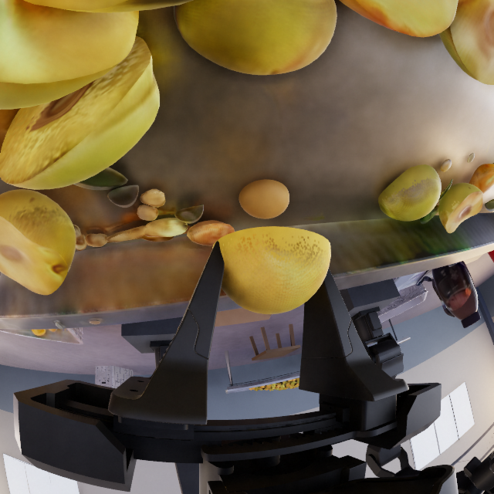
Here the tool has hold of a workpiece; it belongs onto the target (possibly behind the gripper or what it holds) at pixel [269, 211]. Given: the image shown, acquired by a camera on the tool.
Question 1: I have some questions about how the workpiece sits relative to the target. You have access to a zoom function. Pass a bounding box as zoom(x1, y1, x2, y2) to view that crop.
zoom(200, 170, 410, 380)
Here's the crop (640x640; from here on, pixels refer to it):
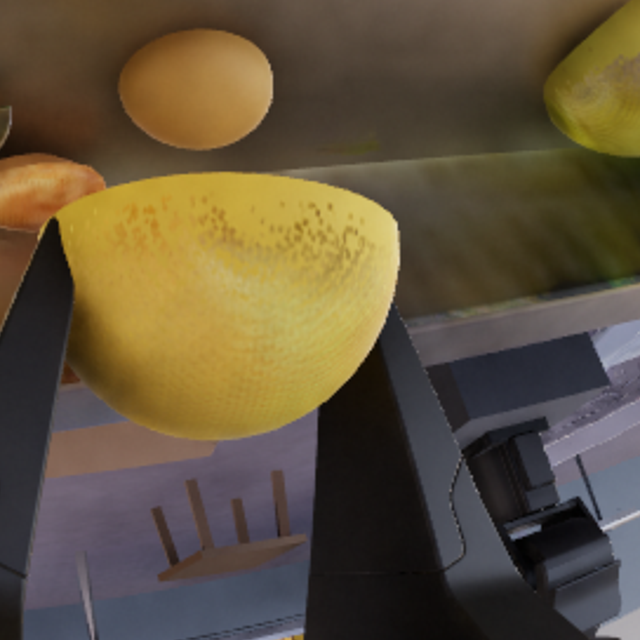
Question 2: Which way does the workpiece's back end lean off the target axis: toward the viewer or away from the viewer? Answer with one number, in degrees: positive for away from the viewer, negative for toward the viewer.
10
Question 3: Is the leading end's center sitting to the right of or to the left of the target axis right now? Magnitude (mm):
5.2 mm left
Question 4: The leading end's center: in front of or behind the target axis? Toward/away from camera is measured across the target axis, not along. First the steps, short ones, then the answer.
Leading end at (219, 253), target at (211, 126)
Gap along the axis ≈ 32.1 mm
Pushed straight on, it lands at (178, 112)
Its miss has a component of 23.2 px toward the viewer
Scale that way ≈ 3.46 px/mm
Offset = 23.2 / 3.46 = 6.7 mm
Answer: In front
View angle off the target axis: 49°
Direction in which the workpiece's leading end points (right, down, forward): [0.06, -0.93, 0.36]
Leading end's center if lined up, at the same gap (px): (255, 263)
